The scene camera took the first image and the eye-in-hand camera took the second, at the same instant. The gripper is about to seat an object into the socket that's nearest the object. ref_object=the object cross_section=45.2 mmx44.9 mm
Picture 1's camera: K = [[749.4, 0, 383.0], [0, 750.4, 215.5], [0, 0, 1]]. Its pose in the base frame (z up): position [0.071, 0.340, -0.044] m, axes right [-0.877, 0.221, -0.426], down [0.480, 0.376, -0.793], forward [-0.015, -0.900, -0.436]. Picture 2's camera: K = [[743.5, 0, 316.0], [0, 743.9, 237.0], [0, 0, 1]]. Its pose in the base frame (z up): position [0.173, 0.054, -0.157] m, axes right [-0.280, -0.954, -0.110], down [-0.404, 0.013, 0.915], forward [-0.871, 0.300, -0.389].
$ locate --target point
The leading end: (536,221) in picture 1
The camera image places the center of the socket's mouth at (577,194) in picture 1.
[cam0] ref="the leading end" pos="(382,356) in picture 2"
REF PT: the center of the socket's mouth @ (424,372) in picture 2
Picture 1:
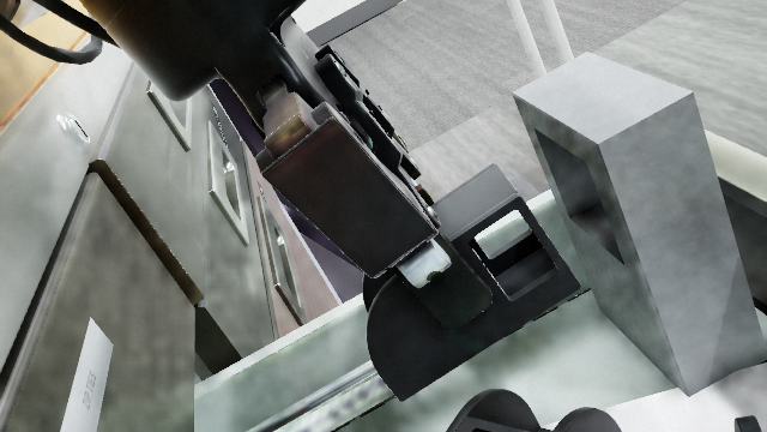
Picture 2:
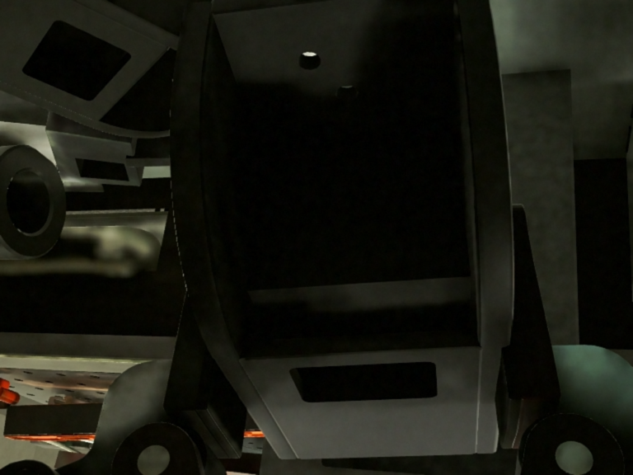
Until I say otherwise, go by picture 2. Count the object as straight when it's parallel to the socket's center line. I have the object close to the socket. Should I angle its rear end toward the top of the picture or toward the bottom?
Bottom

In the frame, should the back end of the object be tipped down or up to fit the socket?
down

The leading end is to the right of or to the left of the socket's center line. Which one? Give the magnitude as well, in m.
0.0062 m left

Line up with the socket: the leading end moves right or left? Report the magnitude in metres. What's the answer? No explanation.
0.0062 m right

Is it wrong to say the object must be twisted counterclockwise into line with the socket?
Yes

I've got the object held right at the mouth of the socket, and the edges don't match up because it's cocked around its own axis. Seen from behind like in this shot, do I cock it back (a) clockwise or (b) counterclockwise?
a

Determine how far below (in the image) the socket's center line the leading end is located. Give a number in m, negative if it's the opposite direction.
0.0011

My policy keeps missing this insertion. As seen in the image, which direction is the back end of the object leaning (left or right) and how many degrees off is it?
Right, 7 degrees

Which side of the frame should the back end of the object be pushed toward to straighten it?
Left

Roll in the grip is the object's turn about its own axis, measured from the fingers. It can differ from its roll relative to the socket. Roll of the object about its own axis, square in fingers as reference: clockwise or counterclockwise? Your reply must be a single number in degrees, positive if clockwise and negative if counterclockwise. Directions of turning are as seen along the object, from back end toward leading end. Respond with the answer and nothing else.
-1
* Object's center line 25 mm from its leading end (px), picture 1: (483,256)
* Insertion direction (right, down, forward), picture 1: [0.88, -0.48, 0.02]
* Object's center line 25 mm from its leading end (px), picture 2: (371,302)
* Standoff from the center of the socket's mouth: 0.0207 m
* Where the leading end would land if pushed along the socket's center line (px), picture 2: (399,378)
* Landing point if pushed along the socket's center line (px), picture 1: (583,195)
